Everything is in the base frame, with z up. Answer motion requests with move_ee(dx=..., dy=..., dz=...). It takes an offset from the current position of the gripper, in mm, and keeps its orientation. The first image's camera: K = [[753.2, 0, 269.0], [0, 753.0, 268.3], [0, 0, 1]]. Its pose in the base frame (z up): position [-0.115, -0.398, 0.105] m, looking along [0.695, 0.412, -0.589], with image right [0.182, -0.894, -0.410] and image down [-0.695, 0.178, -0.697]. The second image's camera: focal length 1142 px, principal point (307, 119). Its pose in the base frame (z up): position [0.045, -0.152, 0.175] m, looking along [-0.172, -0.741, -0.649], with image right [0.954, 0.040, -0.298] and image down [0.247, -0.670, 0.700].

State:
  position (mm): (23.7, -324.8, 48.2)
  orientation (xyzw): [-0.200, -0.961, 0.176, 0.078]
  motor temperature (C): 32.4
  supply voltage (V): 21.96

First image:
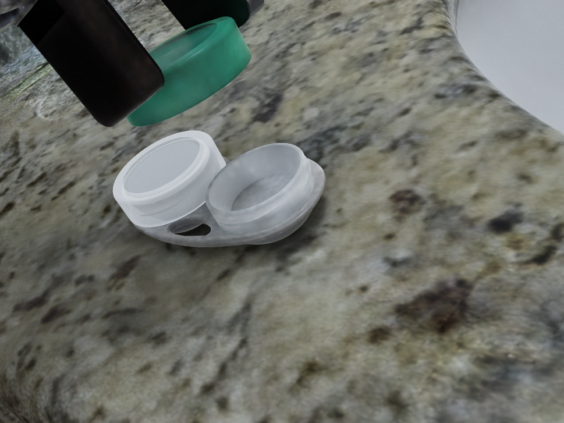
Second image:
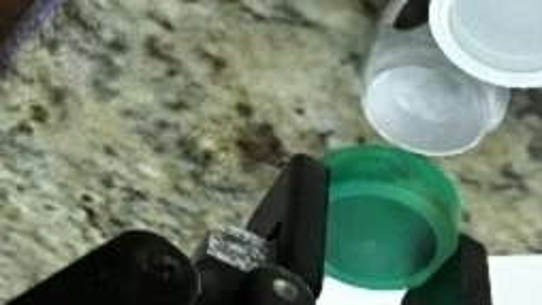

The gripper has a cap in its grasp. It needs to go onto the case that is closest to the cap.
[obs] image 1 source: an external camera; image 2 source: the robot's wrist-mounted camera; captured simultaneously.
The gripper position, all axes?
(23.7, -324.8, 48.2)
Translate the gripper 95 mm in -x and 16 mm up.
move_ee(dx=-95.0, dy=0.0, dz=16.0)
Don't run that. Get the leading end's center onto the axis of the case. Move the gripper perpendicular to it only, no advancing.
move_ee(dx=2.3, dy=-2.0, dz=0.0)
